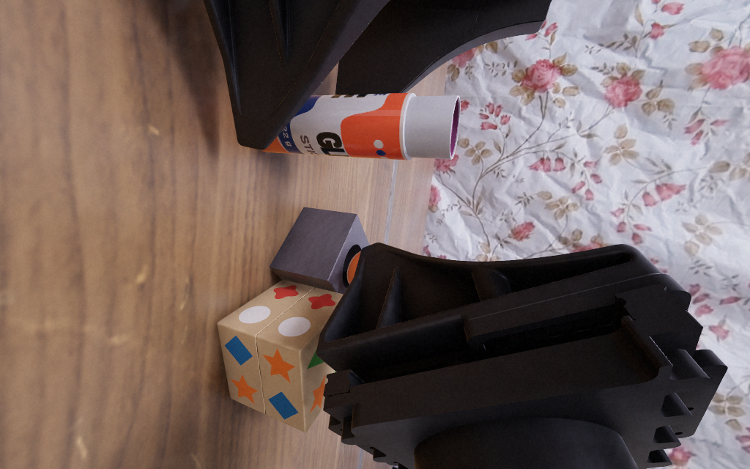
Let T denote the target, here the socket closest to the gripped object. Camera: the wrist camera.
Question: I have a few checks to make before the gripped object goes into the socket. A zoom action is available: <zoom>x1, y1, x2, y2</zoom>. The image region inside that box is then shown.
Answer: <zoom>300, 210, 400, 310</zoom>
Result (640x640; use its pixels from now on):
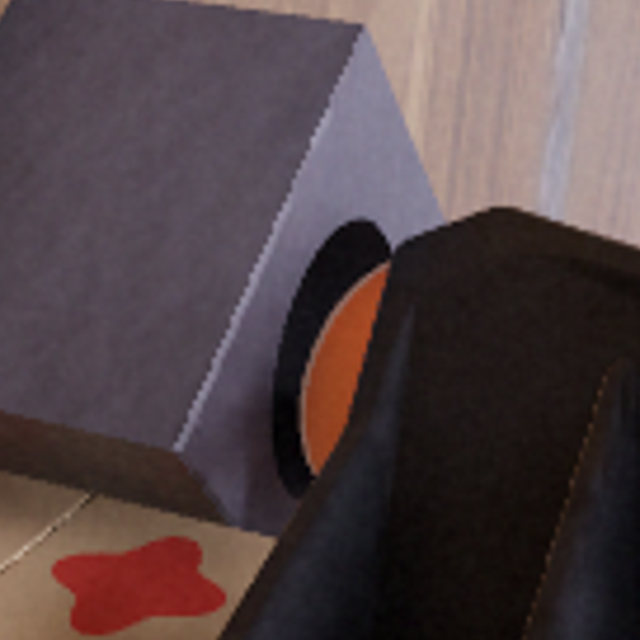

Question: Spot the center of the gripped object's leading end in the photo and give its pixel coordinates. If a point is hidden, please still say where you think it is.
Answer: (413, 385)

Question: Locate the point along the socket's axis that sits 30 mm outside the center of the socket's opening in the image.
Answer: (626, 419)

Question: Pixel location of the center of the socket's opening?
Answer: (339, 360)

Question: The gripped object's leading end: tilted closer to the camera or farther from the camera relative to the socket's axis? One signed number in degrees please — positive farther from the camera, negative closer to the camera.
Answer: 27.7

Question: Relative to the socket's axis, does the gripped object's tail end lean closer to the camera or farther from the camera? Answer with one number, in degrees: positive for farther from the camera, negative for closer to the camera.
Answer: -27.7

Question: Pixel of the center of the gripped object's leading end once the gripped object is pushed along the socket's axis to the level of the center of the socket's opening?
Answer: (337, 369)

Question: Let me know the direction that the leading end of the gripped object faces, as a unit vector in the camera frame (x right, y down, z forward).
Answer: [-0.64, -0.17, 0.75]

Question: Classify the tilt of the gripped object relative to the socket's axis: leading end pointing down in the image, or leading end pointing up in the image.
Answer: Up

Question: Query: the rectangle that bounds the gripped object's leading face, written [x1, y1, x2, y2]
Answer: [298, 249, 518, 519]
